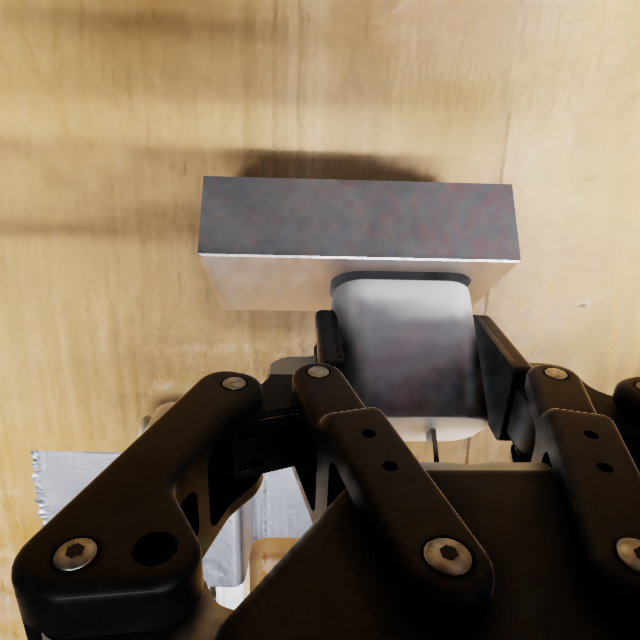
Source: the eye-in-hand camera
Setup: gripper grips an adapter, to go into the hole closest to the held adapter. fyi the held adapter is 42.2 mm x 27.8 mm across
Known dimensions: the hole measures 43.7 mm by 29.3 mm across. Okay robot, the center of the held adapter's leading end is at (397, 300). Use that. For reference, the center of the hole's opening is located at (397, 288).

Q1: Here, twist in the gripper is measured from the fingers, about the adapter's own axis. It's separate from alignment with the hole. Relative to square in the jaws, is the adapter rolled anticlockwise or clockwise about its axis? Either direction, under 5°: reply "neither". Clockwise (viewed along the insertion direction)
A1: neither
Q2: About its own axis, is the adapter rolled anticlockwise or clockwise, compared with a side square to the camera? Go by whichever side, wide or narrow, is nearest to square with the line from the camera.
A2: Clockwise
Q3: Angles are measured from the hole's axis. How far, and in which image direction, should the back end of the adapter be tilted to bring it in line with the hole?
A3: 2° to the left
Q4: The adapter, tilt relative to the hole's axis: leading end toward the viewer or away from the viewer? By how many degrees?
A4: 9° away
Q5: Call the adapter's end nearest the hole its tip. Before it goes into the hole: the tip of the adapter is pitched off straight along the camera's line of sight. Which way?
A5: Away from the lens
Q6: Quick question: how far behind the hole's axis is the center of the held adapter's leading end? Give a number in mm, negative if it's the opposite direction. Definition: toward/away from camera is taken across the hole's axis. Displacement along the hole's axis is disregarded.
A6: -0.4
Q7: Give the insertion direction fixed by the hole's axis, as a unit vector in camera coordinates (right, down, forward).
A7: [0.00, -0.96, 0.29]
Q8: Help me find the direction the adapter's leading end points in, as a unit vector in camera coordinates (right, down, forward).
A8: [-0.01, -0.90, 0.44]
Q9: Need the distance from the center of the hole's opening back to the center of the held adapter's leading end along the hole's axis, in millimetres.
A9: 4.3
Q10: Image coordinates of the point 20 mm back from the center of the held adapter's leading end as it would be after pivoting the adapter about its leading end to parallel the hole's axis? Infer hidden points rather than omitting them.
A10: (400, 362)
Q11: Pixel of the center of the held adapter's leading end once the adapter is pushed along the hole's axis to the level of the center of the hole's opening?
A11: (397, 288)
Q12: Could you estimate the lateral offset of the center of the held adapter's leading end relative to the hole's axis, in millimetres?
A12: 0.4
